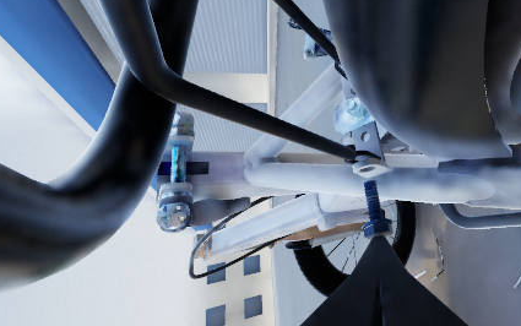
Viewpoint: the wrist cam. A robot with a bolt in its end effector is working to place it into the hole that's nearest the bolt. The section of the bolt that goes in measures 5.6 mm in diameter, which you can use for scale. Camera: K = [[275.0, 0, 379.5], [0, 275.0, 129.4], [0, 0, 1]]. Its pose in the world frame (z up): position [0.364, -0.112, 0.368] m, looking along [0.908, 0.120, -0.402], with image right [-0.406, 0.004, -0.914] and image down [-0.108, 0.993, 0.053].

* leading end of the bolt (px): (369, 183)
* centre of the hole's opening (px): (367, 169)
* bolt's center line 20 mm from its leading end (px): (378, 231)
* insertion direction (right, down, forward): [-0.21, -0.89, 0.41]
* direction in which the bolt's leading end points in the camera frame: [-0.19, -0.83, 0.53]
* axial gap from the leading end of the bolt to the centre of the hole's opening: 6.3 mm
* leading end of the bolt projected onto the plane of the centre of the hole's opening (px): (366, 169)
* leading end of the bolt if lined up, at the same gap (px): (370, 183)
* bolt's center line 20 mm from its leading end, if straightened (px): (379, 231)
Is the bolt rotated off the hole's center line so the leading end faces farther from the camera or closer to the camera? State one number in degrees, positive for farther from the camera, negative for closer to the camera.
8
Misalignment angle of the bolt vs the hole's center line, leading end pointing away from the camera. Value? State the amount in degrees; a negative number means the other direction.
8
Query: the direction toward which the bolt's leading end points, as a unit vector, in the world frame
[0.65, -0.76, -0.08]
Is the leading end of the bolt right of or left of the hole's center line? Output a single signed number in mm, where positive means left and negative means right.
0.2
